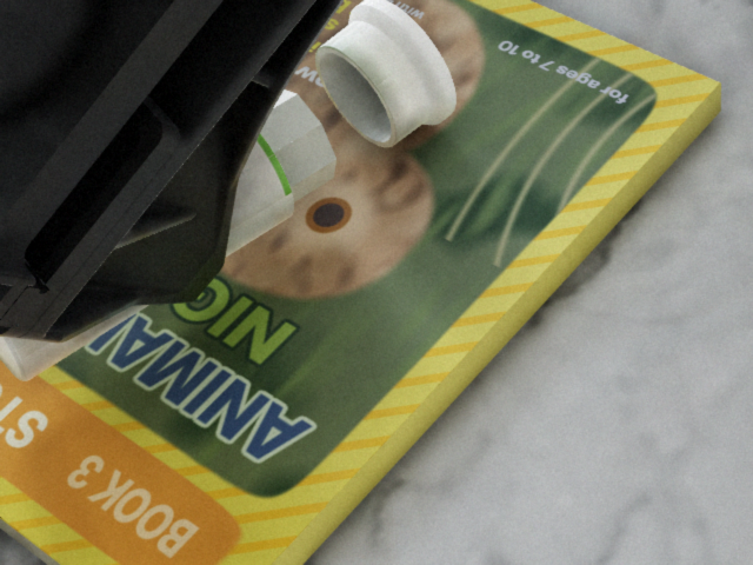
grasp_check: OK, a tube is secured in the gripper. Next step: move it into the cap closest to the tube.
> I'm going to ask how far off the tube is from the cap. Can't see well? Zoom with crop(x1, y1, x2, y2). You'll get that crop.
crop(200, 0, 460, 260)
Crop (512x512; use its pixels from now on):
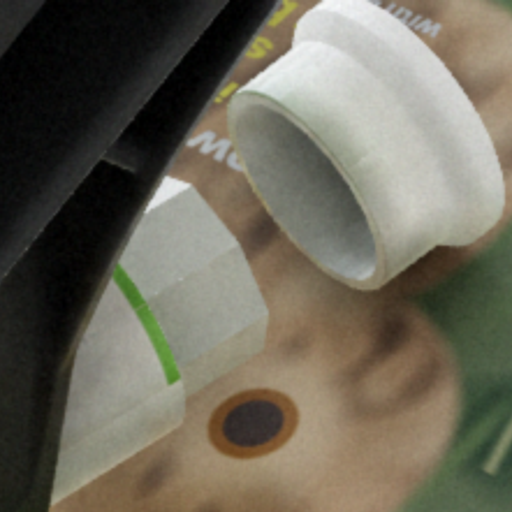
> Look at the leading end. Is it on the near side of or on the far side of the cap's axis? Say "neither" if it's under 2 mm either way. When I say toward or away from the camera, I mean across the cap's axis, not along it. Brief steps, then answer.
Leading end at (210,261), cap at (305,192)
Gap along the axis ≈ 16.4 mm
Pushed straight in, it lands at (315,182)
Its miss has a component of 13.9 px to the near side
Scale that way ≈ 3.07 px/mm
Offset = 13.9 / 3.07 = 4.5 mm
=> Near side
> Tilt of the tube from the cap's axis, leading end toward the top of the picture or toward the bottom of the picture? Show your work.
Leading end at (210,261)
10 mm back along its center line: (140,303)
If it were straight, that would be at (145,310)
The difference has a component of 8.2 px toward the top of the picture
At about 8.68 px/mm, that's 8.2 / 8.68 = 0.9 mm
Its rear end leans asin(0.9 / 10) = 5° that way, so its leading end points toward the bottom of the picture
=> Down
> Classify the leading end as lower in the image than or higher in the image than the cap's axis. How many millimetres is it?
Higher, 0.2 mm
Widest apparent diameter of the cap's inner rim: 213 px
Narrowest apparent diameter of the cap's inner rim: 77 px
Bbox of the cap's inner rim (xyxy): [235, 104, 376, 280]
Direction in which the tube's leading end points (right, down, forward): [0.79, -0.52, 0.32]
